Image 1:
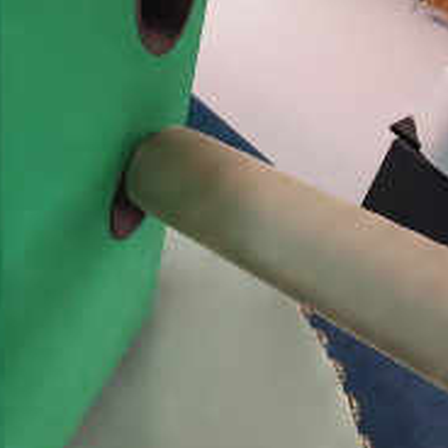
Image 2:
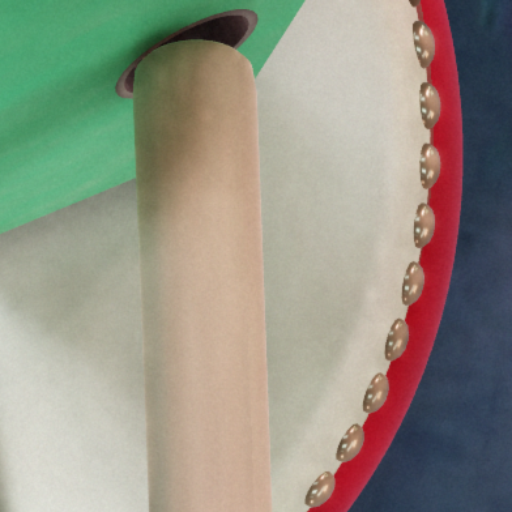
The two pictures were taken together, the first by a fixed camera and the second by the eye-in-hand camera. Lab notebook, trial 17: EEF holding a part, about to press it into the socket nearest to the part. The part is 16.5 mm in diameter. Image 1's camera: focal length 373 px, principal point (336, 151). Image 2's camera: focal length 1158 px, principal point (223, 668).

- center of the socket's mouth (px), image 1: (142, 184)
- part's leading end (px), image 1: (157, 162)
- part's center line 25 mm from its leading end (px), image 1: (269, 221)
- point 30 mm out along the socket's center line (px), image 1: (291, 227)
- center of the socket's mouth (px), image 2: (186, 55)
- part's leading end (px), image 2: (193, 59)
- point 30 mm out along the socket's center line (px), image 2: (275, 260)
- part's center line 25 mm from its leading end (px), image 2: (200, 247)
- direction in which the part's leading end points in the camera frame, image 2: [-0.04, -1.00, -0.01]
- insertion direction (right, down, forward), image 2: [-0.42, -0.89, -0.17]
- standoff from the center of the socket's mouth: 3 mm
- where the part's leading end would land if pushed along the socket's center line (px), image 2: (184, 38)
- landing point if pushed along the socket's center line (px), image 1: (141, 158)
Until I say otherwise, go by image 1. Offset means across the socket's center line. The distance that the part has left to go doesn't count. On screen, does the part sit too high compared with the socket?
Yes
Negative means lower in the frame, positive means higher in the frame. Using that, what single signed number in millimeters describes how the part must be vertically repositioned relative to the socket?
-5 mm
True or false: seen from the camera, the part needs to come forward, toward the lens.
False
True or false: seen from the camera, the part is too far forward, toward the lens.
True
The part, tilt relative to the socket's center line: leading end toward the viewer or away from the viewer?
away
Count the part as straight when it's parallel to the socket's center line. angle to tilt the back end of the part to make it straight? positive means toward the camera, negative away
-23°
